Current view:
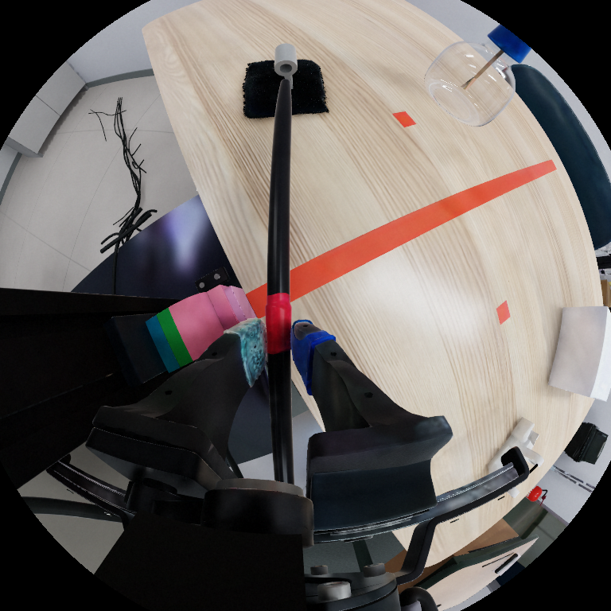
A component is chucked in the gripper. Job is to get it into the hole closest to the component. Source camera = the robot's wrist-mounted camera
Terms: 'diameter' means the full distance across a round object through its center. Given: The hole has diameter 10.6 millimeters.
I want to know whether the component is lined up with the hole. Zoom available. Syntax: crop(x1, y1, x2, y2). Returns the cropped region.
crop(230, 10, 330, 110)
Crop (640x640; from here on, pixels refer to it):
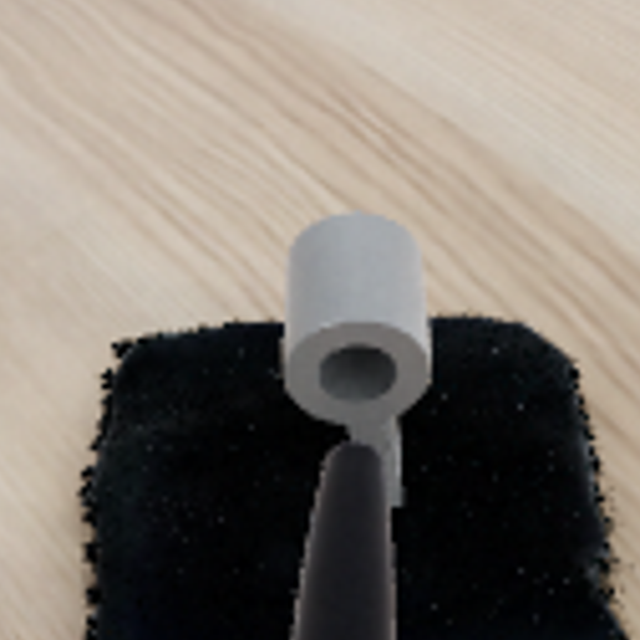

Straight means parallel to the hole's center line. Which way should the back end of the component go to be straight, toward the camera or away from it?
Away from the camera, by 3°.

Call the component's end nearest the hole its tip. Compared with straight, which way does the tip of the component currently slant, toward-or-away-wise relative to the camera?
Away from the camera
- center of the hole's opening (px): [357, 373]
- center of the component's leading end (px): [355, 455]
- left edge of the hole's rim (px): [317, 376]
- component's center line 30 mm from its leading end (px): [345, 584]
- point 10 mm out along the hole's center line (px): [358, 410]
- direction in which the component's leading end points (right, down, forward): [-0.01, -1.00, 0.04]
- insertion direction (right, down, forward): [-0.06, -1.00, -0.02]
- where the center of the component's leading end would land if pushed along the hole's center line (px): [353, 374]
